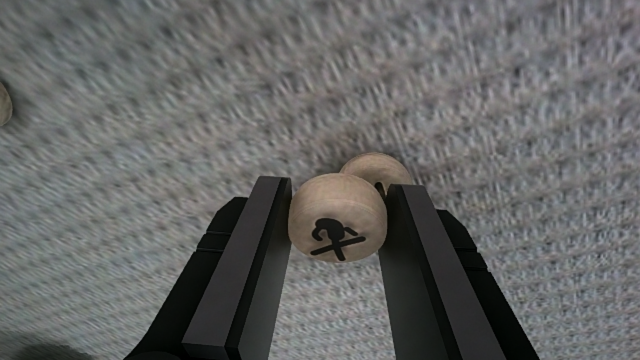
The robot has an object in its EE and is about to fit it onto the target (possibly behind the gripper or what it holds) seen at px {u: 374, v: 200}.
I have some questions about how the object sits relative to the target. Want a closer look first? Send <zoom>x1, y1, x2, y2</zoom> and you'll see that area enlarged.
<zoom>160, 30, 440, 310</zoom>
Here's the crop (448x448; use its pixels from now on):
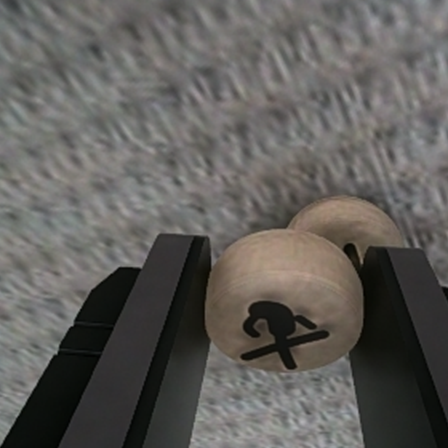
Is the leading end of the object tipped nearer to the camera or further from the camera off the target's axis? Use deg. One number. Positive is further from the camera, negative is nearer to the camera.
-10
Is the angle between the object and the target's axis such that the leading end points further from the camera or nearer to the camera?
nearer
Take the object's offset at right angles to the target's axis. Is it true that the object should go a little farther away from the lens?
Yes
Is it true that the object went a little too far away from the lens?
No
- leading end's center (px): x=283, y=280
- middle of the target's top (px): x=343, y=272
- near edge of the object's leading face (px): x=273, y=224
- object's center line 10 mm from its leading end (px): x=282, y=328
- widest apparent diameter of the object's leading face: 143 px
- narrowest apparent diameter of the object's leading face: 99 px
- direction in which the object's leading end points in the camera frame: [0.06, -0.65, 0.75]
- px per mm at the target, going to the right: 5.2
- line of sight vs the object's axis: 46°
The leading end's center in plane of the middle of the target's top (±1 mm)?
no
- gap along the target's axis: 11 mm
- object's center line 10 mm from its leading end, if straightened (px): x=282, y=320
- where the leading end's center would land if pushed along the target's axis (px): x=283, y=245
